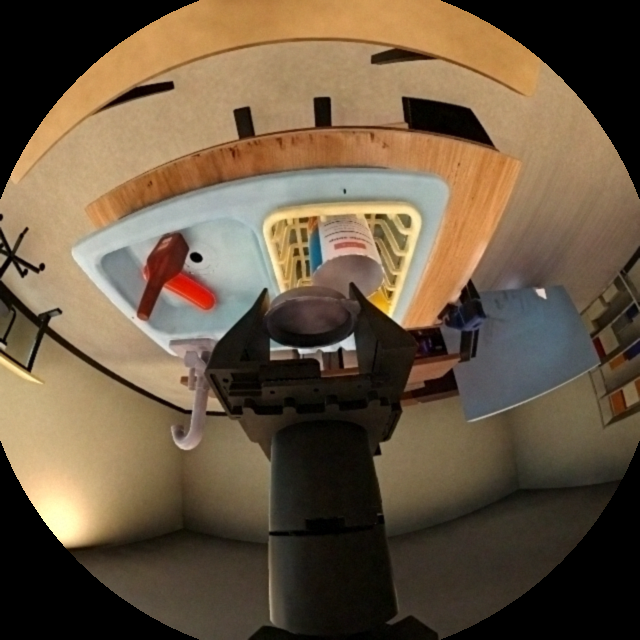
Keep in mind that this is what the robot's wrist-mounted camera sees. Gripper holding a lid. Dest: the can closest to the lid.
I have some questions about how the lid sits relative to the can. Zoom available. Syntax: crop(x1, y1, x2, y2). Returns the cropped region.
crop(180, 140, 460, 420)
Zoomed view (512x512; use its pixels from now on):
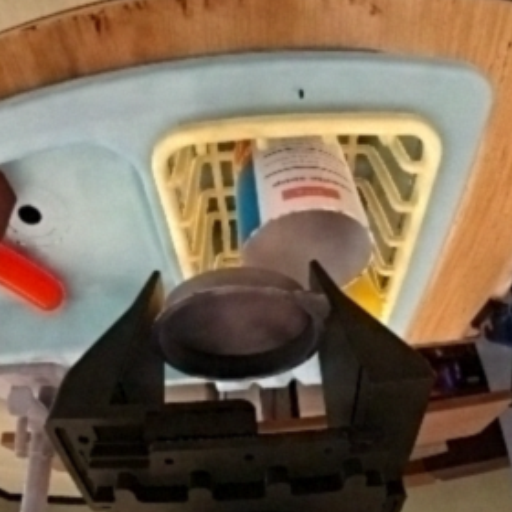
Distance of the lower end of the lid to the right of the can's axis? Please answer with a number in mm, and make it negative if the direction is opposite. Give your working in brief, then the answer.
Leading end at [237, 316], can at [308, 258]
Gap along the axis ≈ 33.3 mm
Pushed straight in, it lands at [234, 254]
Its miss has a component of 72.7 px to the left
Scale that way ≈ 2.25 px/mm
Offset = 72.7 / 2.25 = 32.3 mm
So: -32.3
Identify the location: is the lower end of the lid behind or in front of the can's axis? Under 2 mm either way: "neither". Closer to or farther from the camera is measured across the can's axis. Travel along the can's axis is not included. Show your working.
Leading end at [237, 316], can at [308, 258]
Gap along the axis ≈ 33.3 mm
Pushed straight in, it lands at [234, 254]
Its miss has a component of 12.9 px toward the viewer
Scale that way ≈ 1.51 px/mm
Offset = 12.9 / 1.51 = 8.5 mm
So: in front
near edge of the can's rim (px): [306, 208]
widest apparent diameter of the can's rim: 131 px
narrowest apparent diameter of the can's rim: 88 px
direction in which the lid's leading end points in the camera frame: [-0.06, -0.83, 0.55]
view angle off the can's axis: 49°
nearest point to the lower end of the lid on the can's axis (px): [319, 319]
